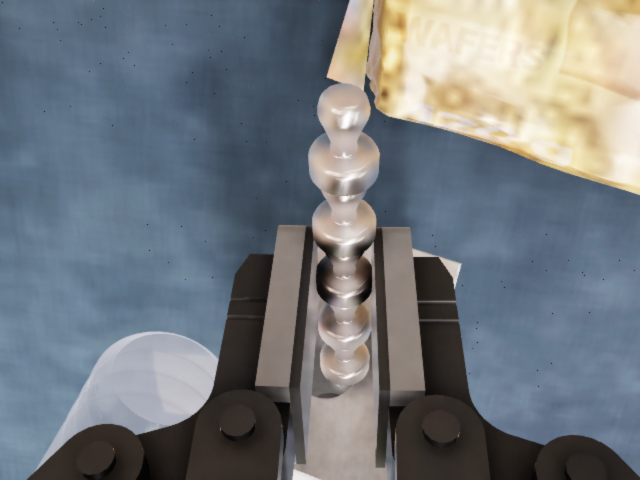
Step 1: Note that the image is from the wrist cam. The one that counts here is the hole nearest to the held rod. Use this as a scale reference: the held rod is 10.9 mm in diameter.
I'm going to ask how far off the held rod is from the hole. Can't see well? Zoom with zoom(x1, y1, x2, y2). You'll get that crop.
zoom(250, 210, 460, 420)
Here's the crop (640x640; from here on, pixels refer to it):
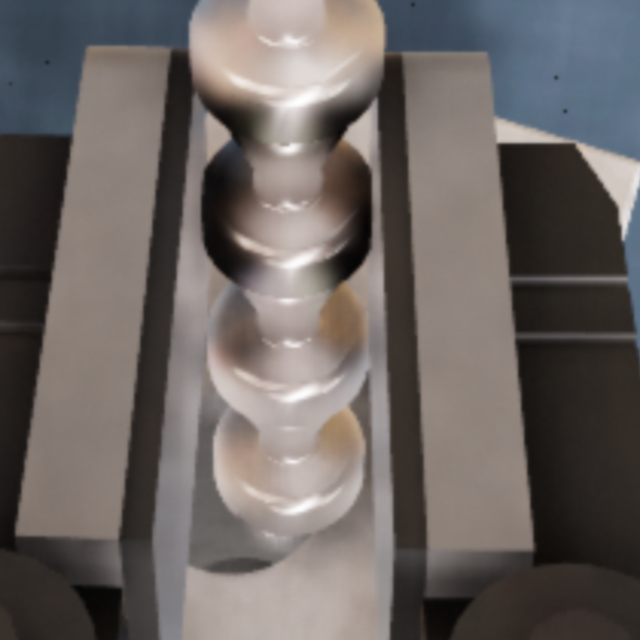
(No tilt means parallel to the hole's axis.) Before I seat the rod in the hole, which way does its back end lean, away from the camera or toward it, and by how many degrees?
Away from the camera, by 8 degrees.
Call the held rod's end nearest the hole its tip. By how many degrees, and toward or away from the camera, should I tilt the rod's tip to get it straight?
8 degrees, away from the camera.
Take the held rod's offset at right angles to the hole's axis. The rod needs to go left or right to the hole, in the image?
Left
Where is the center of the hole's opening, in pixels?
(231, 481)
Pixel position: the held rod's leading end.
(288, 472)
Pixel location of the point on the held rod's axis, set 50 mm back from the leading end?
(286, 43)
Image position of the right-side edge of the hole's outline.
(327, 477)
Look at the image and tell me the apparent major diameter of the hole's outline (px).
191 px
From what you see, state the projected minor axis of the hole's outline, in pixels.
181 px
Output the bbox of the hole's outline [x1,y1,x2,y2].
[136, 393, 326, 574]
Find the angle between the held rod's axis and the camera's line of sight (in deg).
29°
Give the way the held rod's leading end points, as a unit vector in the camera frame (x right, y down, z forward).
[0.03, 0.62, 0.79]
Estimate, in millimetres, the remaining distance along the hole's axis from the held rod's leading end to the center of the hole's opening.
1.6 mm
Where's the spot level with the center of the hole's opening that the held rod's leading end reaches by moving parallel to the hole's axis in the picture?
(289, 480)
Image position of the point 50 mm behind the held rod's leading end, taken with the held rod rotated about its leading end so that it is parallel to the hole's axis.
(284, 147)
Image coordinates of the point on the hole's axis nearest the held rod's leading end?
(231, 473)
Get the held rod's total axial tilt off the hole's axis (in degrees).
8°
